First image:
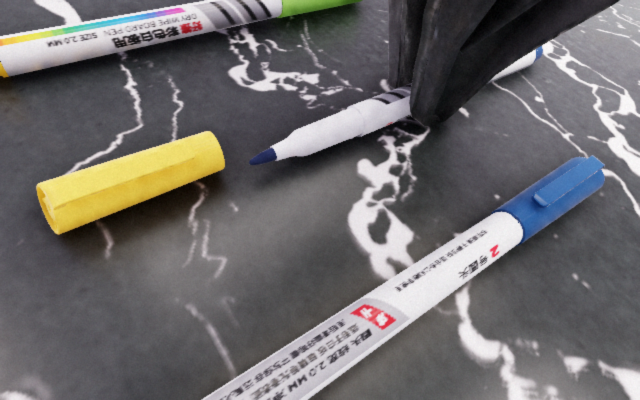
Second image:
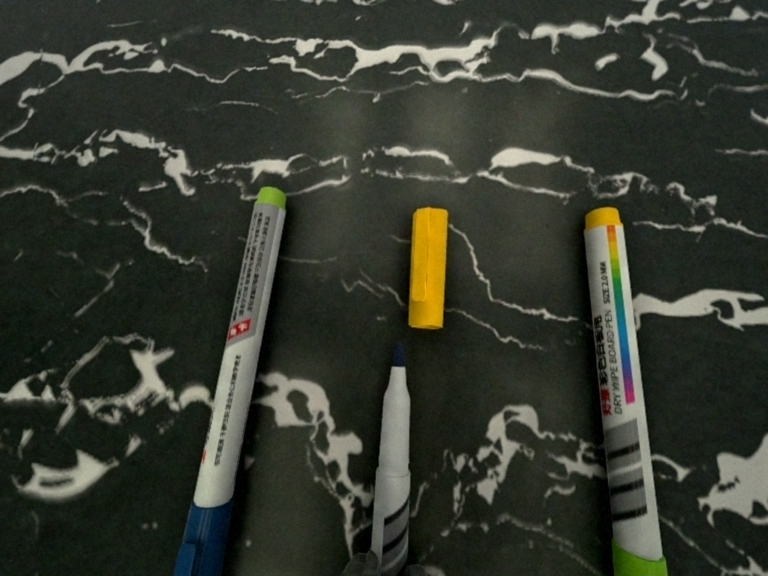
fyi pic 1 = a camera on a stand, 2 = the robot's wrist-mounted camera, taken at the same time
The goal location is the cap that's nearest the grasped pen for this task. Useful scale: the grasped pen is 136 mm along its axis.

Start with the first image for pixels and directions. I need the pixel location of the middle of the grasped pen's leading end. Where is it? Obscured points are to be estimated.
[249, 163]
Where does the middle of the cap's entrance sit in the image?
[215, 150]
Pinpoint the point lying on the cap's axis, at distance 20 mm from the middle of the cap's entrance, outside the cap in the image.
[279, 127]
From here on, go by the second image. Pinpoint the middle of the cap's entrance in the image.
[425, 326]
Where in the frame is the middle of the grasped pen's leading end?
[399, 342]
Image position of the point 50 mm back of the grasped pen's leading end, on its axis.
[390, 521]
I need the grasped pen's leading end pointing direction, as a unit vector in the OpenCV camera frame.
[0.06, -0.97, 0.22]
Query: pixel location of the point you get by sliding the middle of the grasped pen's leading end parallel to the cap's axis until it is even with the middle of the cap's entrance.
[400, 325]
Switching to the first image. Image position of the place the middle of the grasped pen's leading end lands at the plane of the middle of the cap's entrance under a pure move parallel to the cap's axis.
[229, 170]
